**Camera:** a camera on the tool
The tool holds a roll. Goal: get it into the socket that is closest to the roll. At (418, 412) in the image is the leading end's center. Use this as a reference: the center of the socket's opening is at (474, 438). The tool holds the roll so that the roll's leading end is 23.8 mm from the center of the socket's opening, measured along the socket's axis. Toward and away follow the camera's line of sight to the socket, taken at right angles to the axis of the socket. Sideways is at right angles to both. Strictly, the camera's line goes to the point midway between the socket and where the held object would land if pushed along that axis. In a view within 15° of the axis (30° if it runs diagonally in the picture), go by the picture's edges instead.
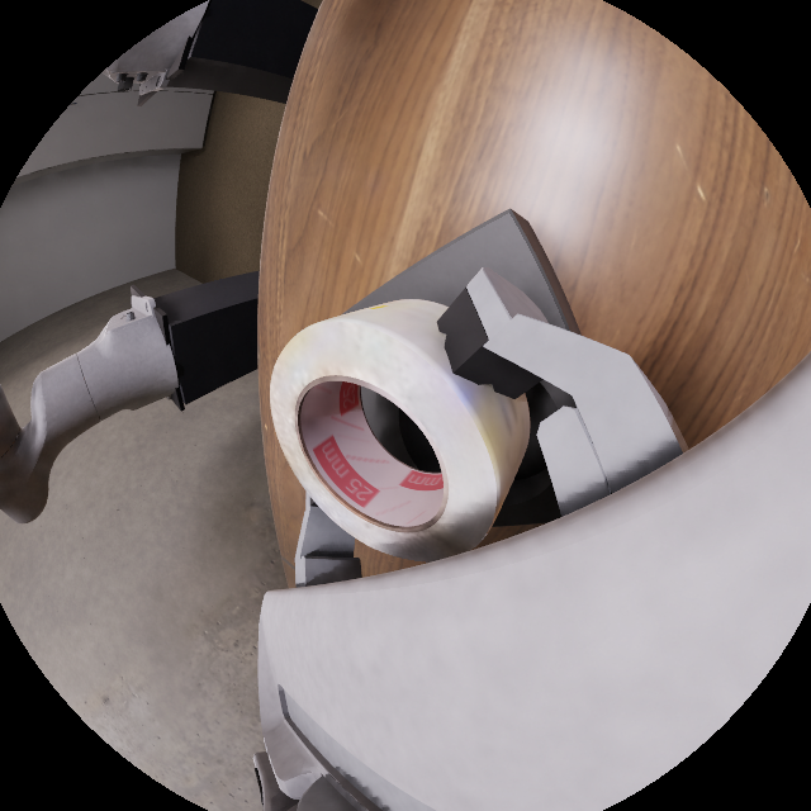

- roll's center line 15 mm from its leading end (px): (390, 436)
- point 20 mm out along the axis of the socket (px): (454, 469)
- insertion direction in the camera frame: [0.50, -0.43, 0.75]
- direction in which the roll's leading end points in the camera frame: [0.52, -0.41, 0.75]
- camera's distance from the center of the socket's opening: 12.0 cm
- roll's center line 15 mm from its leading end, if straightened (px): (391, 437)
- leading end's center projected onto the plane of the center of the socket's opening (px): (448, 382)

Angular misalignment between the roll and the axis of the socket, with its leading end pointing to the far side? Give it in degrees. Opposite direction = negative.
0

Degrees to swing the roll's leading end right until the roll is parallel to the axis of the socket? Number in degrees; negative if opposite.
-2

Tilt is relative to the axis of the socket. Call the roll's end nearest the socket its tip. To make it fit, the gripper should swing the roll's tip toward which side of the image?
Left

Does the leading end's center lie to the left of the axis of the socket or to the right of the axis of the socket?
left

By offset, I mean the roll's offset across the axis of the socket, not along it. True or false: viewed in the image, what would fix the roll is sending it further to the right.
True

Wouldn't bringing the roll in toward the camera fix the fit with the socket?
No

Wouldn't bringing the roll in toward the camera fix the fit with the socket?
No
